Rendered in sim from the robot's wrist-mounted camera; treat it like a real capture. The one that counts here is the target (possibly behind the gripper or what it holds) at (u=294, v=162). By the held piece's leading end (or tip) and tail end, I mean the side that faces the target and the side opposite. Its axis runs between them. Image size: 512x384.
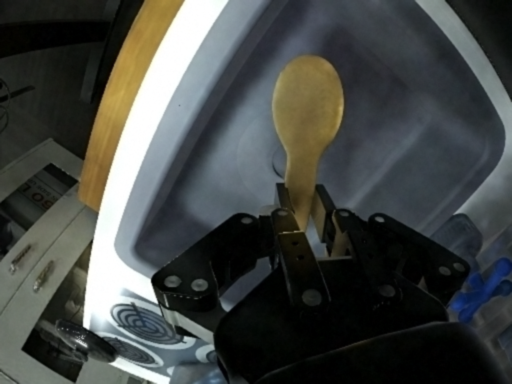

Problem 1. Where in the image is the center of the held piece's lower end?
(297, 183)
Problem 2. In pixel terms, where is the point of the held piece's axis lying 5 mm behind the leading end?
(298, 187)
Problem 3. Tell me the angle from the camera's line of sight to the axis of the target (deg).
25 degrees
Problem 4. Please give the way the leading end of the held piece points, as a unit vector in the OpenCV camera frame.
[0.05, -0.49, 0.87]
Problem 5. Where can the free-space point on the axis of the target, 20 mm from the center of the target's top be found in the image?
(296, 173)
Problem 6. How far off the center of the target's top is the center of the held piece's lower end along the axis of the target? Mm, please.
46.5 mm
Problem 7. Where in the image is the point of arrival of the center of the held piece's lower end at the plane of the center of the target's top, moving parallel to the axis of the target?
(292, 154)
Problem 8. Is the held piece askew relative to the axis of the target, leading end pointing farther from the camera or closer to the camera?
farther
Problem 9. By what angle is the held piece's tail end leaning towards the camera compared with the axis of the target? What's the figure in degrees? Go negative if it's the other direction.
+2
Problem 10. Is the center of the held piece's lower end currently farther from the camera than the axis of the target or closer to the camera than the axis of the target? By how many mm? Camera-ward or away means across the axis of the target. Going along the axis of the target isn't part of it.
closer, 7.0 mm
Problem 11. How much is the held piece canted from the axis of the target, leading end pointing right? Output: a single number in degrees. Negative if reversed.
-1
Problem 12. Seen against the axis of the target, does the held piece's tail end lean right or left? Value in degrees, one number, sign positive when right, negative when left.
+1
